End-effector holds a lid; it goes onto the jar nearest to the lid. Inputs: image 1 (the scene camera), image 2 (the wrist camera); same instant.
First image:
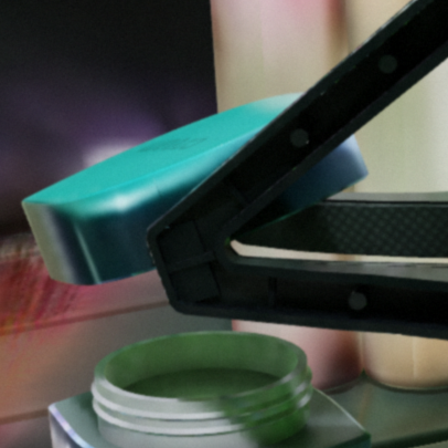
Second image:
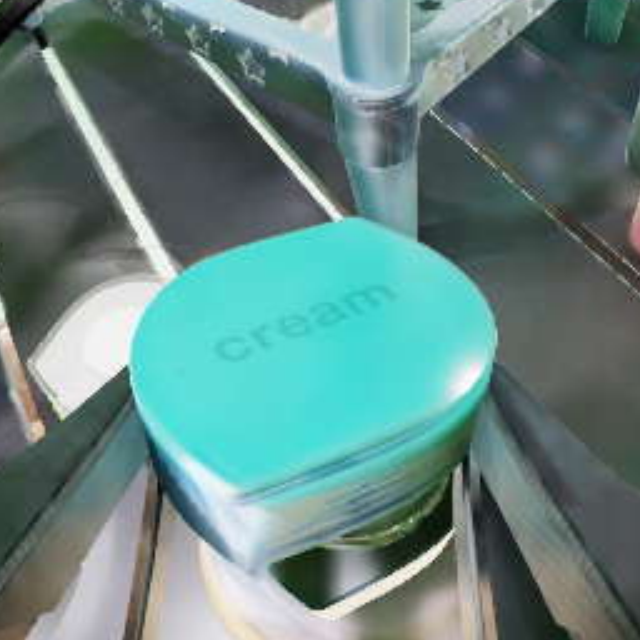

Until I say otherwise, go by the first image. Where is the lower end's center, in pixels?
[205, 230]
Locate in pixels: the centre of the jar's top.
[200, 365]
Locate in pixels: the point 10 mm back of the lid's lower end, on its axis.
[182, 173]
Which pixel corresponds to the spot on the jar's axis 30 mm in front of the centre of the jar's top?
[188, 191]
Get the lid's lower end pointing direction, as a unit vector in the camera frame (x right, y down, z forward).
[0.38, 0.91, 0.15]
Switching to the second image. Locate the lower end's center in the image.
[314, 400]
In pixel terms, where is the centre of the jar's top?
[349, 442]
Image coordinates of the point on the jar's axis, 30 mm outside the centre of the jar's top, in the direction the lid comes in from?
[336, 362]
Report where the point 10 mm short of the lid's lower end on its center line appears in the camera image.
[312, 348]
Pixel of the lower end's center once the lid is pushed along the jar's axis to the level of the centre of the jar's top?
[328, 459]
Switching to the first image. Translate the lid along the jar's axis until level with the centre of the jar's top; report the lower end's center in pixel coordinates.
[214, 372]
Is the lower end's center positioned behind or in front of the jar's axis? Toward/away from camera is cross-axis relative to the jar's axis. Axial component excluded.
In front
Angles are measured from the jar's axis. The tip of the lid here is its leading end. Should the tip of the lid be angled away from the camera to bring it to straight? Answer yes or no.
yes
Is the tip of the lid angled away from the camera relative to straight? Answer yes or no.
no
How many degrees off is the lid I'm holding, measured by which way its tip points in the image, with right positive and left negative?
17.9°
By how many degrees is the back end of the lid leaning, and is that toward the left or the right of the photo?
17.9°, toward the left.
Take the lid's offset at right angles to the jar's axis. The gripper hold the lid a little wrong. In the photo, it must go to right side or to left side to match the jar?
Left side
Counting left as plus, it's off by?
-2 mm
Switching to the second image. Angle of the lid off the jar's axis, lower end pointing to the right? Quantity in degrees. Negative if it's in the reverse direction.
-7.5
